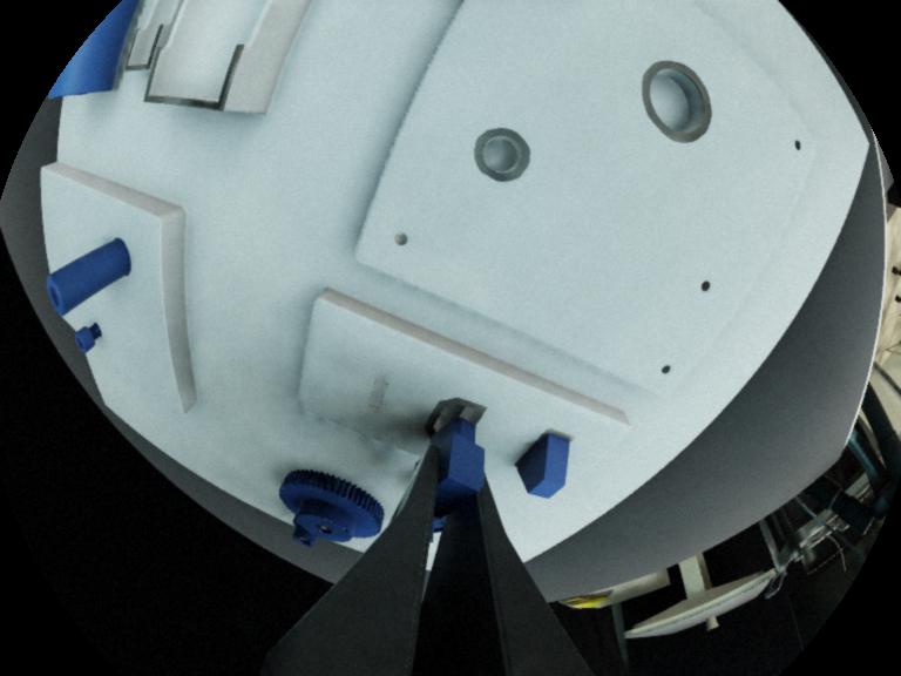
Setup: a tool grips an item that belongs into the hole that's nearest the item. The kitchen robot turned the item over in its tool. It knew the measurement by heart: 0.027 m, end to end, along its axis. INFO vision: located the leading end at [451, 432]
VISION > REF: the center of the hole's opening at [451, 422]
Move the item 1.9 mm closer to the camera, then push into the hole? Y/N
Yes. It's already straight, so go ahead.
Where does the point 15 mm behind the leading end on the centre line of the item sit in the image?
[447, 467]
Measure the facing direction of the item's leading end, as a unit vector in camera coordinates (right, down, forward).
[0.09, -0.50, 0.86]
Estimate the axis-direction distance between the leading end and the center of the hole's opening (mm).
2.9
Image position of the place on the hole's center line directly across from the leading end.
[451, 429]
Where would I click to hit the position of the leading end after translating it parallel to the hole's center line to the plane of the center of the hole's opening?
[452, 426]
